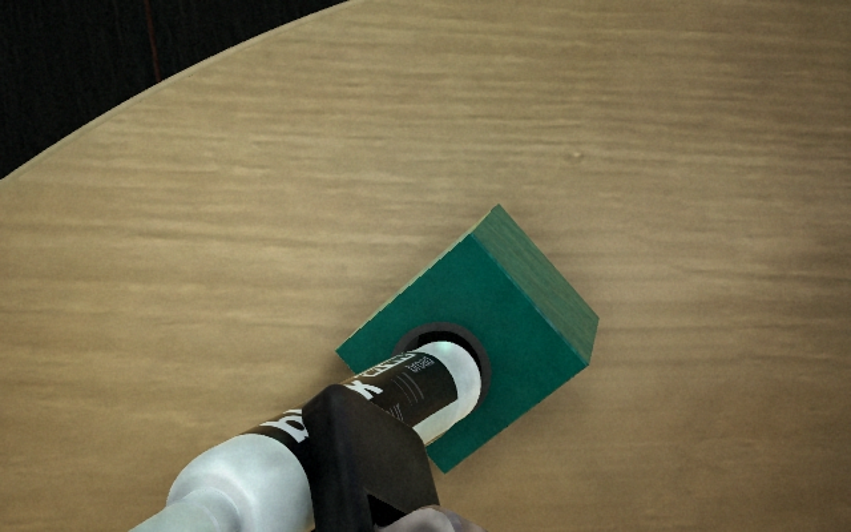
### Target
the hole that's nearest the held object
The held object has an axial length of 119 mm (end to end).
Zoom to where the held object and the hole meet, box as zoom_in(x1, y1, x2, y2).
zoom_in(290, 280, 540, 530)
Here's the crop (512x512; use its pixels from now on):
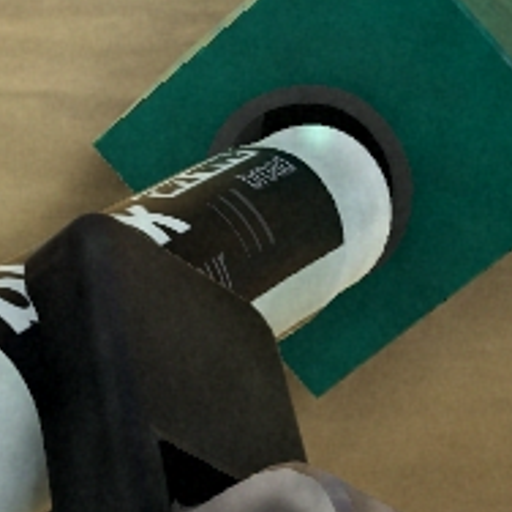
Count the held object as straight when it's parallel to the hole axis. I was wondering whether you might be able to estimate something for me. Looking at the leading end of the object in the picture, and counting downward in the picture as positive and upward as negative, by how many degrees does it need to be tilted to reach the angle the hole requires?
-9°
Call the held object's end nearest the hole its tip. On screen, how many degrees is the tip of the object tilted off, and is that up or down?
9°, down
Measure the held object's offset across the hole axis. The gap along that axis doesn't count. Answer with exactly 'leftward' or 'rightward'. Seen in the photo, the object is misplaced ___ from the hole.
rightward
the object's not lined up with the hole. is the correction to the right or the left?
to the left
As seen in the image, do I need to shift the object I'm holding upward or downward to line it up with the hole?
downward
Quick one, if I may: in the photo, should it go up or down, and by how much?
Down, 1.5 mm
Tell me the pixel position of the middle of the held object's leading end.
[309, 207]
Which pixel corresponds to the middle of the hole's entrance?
[303, 186]
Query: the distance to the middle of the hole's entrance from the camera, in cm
21.7 cm
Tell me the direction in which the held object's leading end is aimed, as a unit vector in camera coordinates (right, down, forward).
[0.33, -0.07, 0.94]
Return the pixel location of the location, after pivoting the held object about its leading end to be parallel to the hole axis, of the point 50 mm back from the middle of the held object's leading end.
[174, 423]
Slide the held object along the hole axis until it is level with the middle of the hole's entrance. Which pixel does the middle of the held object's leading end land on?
[329, 175]
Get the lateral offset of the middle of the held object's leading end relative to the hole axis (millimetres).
3.2 mm
